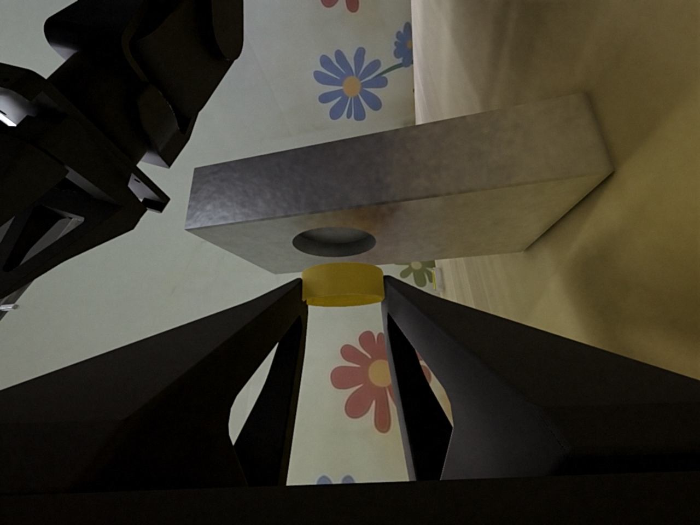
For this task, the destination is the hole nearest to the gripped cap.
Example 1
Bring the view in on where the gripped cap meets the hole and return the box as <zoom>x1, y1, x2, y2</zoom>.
<zoom>250, 180, 430, 360</zoom>
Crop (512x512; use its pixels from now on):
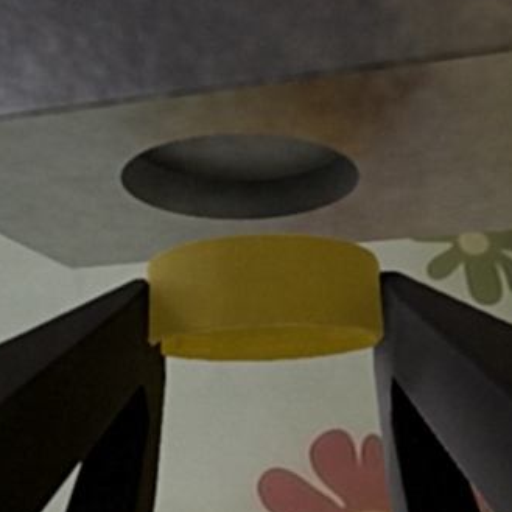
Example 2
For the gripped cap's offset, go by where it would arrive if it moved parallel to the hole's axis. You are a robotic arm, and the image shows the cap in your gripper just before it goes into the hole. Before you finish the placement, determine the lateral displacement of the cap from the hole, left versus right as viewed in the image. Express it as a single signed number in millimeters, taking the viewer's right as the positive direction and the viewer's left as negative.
+2.6 mm
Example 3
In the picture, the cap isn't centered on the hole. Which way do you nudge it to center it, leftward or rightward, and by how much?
Leftward, 2.6 mm
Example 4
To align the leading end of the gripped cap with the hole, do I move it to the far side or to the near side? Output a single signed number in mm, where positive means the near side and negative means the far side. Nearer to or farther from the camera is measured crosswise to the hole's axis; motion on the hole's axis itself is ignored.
+1.8
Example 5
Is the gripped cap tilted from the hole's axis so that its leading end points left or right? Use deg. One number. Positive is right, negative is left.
-1
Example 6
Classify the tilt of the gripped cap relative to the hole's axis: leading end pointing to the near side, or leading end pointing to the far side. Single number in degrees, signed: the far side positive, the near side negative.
0
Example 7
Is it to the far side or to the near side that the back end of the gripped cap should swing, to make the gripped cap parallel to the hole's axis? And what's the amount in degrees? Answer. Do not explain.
0 degrees
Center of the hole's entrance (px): [241, 183]
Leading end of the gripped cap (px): [262, 264]
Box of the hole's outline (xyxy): [120, 133, 359, 219]
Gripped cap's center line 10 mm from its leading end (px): [265, 343]
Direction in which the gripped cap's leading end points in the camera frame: [-0.04, -0.96, 0.29]
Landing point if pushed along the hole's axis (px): [261, 187]
